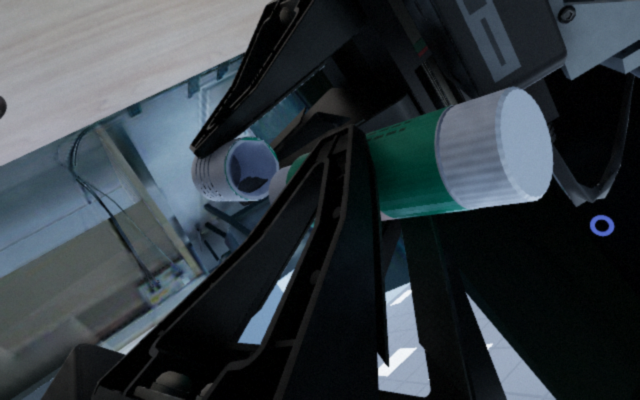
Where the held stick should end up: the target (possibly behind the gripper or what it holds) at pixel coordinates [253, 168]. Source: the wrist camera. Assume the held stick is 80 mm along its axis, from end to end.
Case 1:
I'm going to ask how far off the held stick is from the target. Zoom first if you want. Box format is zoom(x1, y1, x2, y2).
zoom(190, 40, 490, 340)
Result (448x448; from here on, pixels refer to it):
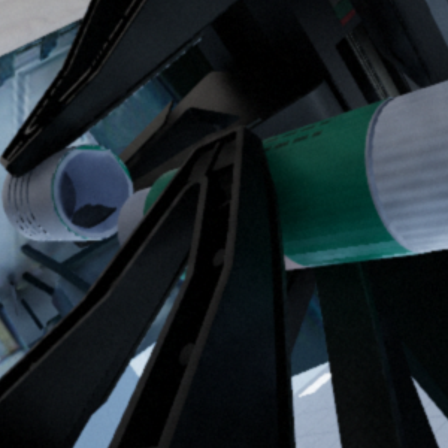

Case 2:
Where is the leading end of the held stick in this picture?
[154, 232]

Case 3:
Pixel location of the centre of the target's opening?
[95, 192]

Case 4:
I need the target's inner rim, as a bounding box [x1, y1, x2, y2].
[58, 150, 129, 233]

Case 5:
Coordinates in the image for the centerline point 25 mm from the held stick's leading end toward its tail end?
[229, 215]

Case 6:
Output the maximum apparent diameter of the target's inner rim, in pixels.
83

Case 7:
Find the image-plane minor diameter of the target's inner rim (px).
70

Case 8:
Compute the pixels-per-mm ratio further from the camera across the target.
3.3

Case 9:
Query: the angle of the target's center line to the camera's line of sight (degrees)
33

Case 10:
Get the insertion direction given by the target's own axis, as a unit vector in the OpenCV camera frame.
[-0.65, 0.00, 0.76]

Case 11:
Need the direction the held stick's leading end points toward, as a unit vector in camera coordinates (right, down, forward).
[-0.64, 0.13, 0.76]

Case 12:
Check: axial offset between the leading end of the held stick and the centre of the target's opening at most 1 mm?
no

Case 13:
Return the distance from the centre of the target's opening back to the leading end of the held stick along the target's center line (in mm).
25.7

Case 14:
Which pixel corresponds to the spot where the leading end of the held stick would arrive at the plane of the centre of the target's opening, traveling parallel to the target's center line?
[92, 233]

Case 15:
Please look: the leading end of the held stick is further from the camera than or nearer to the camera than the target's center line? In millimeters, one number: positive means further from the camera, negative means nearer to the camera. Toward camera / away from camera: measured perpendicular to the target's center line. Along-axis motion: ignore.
-1.5

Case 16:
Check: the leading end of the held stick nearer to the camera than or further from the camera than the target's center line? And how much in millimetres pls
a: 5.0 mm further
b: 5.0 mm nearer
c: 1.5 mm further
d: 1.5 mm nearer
d

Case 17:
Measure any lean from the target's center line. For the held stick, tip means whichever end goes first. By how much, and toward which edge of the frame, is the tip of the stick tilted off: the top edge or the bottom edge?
7° toward the bottom edge
